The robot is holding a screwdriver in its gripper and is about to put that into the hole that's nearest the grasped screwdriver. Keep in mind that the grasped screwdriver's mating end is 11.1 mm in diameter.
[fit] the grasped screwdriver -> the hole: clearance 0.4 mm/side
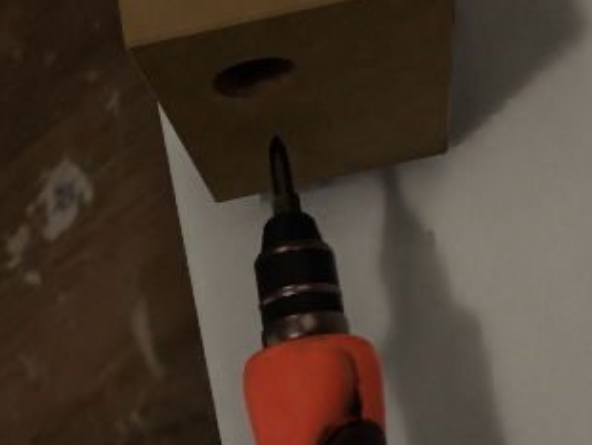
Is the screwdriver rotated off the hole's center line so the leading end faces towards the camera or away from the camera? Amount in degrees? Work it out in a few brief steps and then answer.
If it were straight, the screwdriver would be seen about 70° from end-on
It's seen about 65° from end-on
Its rear end leans 70 - 65 = 5° towards the camera, so its leading end points away from the camera
Final answer: Away, 5 deg

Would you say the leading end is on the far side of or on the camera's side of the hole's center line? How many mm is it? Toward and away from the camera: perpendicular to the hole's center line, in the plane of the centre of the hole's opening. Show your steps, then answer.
Leading end at [275, 136], hole at [256, 78]
Gap along the axis ≈ 1.4 mm
Pushed straight in, it lands at [273, 127]
Its miss has a component of 51.4 px away from the camera
Scale that way ≈ 2.76 px/mm
Offset = 51.4 / 2.76 = 18.6 mm
Final answer: Far side, 18.6 mm

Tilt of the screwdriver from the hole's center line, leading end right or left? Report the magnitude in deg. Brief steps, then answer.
Leading end at [275, 136]
30 mm back along its center line: [307, 344]
If it were straight, that would be at [316, 347]
The difference has a component of 8.2 px left
At about 7.65 px/mm, that's 8.2 / 7.65 = 1.1 mm
Its rear end leans asin(1.1 / 30) = 2° that way, so its leading end points right
Final answer: Right, 2 deg

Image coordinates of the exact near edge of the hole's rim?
[253, 59]
